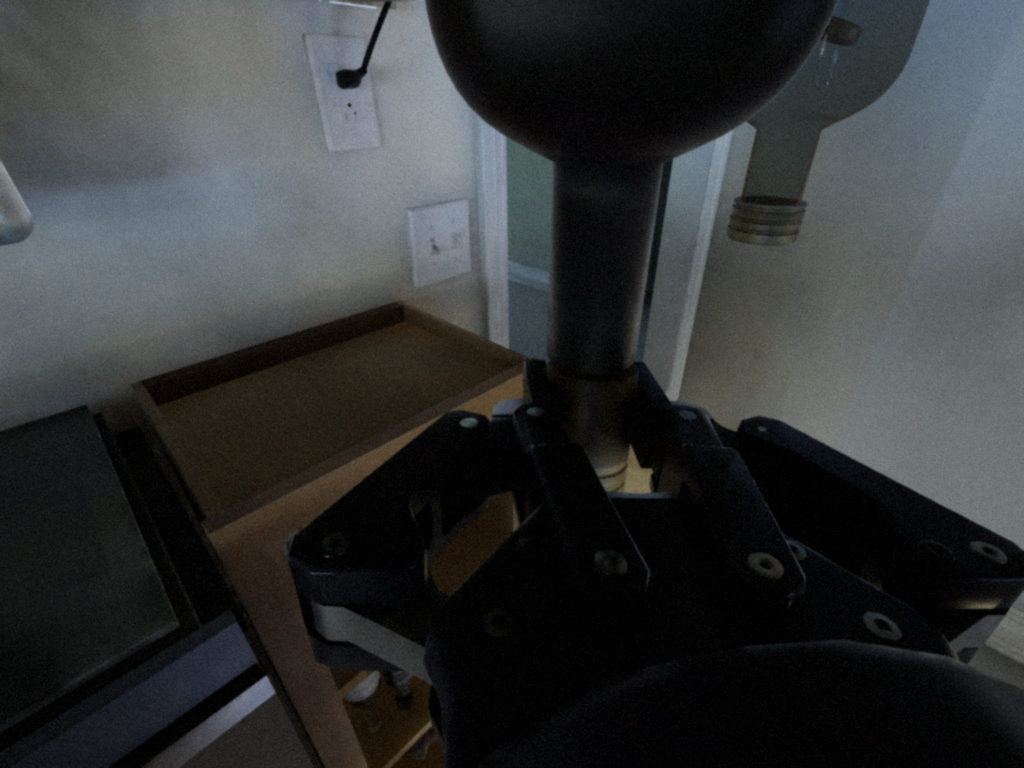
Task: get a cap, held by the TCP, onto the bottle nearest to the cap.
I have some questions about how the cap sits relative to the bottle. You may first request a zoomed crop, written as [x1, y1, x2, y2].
[510, 260, 720, 470]
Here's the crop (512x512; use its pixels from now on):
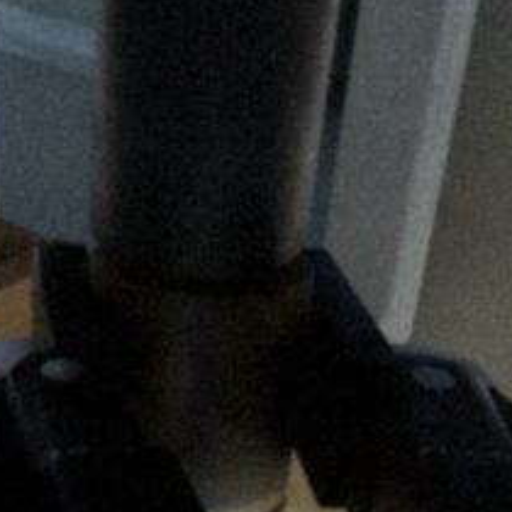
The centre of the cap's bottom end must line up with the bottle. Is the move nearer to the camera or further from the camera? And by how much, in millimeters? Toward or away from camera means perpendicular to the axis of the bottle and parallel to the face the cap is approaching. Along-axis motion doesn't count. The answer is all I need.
0 mm
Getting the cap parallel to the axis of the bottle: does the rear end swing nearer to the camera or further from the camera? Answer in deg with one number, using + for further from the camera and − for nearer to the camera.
+12
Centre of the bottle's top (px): [196, 226]
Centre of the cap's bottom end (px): [201, 258]
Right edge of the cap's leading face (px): [314, 268]
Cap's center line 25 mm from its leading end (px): [184, 424]
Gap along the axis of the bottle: 5 mm
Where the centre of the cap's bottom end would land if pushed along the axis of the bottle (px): [203, 228]
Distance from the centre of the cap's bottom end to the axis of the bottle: 1 mm
